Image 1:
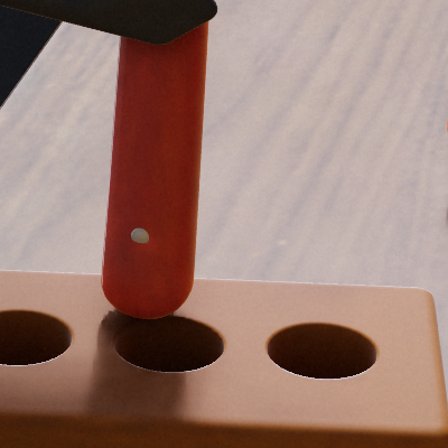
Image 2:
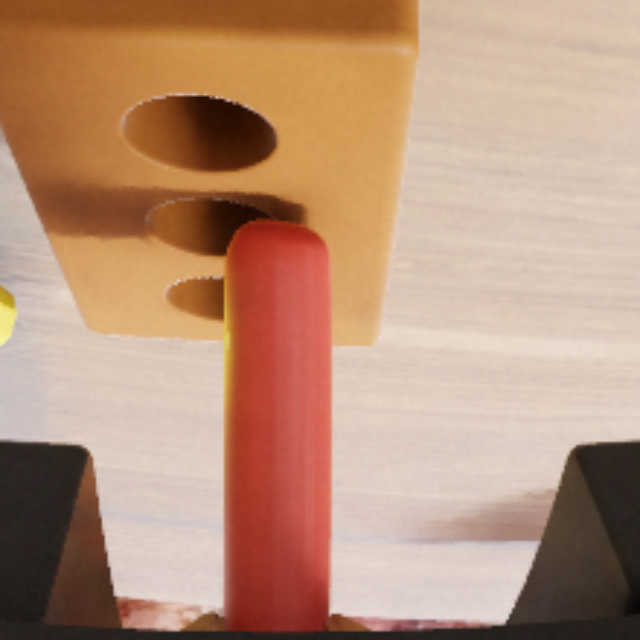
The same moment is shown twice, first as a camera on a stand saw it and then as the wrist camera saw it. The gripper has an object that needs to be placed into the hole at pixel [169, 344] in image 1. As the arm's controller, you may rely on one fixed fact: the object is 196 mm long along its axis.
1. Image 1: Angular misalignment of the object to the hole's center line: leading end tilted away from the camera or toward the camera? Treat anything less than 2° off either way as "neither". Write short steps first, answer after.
Leading end at (145, 309)
30 mm back along its center line: (151, 165)
If it were straight, that would be at (148, 163)
The difference has a component of 1.7 px toward the camera
At about 2.41 px/mm, that's 1.7 / 2.41 = 0.7 mm
Its back end leans asin(0.7 / 30) = 1° that way, so its leading end points away from the camera
Answer: neither
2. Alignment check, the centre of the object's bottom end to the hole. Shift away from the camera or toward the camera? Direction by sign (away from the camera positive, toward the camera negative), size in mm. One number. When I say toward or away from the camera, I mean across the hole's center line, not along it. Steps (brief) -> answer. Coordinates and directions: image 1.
Image 1: leading end at (145, 309), hole at (169, 344)
Image 2: leading end at (277, 228), hole at (213, 229)
Let g be the gap along the axis, d the offset away from image 1's camera, and s the offset to the right in image 1
s ≈ -4.5 mm
In image 1 it looks 6.4 mm out along the axis: 0.87 g + 0.5 d = 6.4
In image 2 it looks 9.2 mm across the axis (right is positive): 0.99 d + 0.13 s = 9.2
Solving: g = 1.7 mm, d = 9.9 mm
Answer: -9.9
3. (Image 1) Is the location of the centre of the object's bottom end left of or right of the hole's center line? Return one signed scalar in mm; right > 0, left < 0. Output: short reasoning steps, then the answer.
Leading end at (145, 309), hole at (169, 344)
Gap along the axis ≈ 1.7 mm
Pushed straight in, it lands at (145, 317)
Its miss has a component of 24.4 px left
Scale that way ≈ 5.42 px/mm
Offset = 24.4 / 5.42 = 4.5 mm
Answer: -4.5
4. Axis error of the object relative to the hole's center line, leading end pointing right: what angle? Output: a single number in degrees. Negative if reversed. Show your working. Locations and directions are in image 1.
Leading end at (145, 309)
30 mm back along its center line: (151, 165)
If it were straight, that would be at (148, 163)
The difference has a component of 3.6 px right
At about 5.56 px/mm, that's 3.6 / 5.56 = 0.6 mm
Its back end leans asin(0.6 / 30) = 1° that way, so its leading end points left
Answer: -1
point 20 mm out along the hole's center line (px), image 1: (171, 247)
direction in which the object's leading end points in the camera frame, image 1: [-0.03, 0.86, 0.51]
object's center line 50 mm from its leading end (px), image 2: (247, 574)
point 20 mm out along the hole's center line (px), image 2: (202, 355)
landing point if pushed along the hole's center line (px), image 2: (278, 217)
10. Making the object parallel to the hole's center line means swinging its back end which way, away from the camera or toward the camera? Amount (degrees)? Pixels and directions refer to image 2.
toward, 1°
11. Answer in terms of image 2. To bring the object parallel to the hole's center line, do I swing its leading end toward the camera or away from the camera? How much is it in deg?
away, 1°
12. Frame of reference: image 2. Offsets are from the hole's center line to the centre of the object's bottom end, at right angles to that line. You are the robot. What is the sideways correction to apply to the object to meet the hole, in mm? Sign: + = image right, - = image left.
-9.3 mm
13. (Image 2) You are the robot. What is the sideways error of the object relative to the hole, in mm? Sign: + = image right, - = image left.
+9.3 mm
